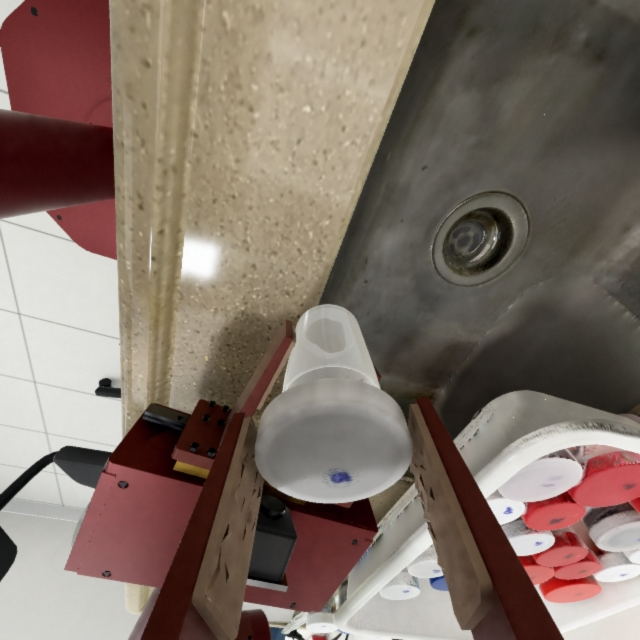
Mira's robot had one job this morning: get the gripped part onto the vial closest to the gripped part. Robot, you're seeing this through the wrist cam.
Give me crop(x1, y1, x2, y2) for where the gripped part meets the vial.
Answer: crop(220, 250, 500, 530)
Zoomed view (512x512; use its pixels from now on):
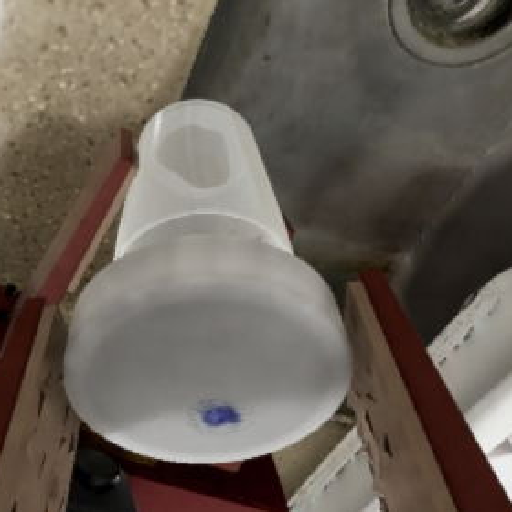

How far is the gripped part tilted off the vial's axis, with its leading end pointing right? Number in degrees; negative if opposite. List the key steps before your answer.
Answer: Leading end at [205, 334]
10 mm back along its center line: [208, 392]
If it were straight, that would be at [208, 393]
The difference has a component of 0.4 px right
At about 6.81 px/mm, that's 0.4 / 6.81 = 0.1 mm
Its tail end leans asin(0.1 / 10) = 1° that way, so its leading end points left
Final answer: -1

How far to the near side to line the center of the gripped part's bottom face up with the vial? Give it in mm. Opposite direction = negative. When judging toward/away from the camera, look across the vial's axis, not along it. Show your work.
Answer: Leading end at [205, 334], vial at [204, 284]
Gap along the axis ≈ 21.3 mm
Pushed straight on, it lands at [200, 243]
Its miss has a component of 40.6 px to the near side
Scale that way ≈ 3.52 px/mm
Offset = 40.6 / 3.52 = 11.5 mm
Final answer: -11.5

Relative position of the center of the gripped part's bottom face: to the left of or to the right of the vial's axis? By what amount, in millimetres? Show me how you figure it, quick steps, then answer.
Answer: Leading end at [205, 334], vial at [204, 284]
Gap along the axis ≈ 21.3 mm
Pushed straight on, it lands at [200, 243]
Its miss has a component of 2.1 px left
Scale that way ≈ 4.83 px/mm
Offset = 2.1 / 4.83 = 0.4 mm
Final answer: Left, 0.4 mm

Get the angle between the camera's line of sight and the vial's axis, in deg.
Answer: 47 degrees

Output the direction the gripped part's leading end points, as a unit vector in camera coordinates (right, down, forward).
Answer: [-0.01, -0.48, 0.88]

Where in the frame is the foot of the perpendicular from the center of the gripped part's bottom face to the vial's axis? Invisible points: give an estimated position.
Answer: [209, 378]
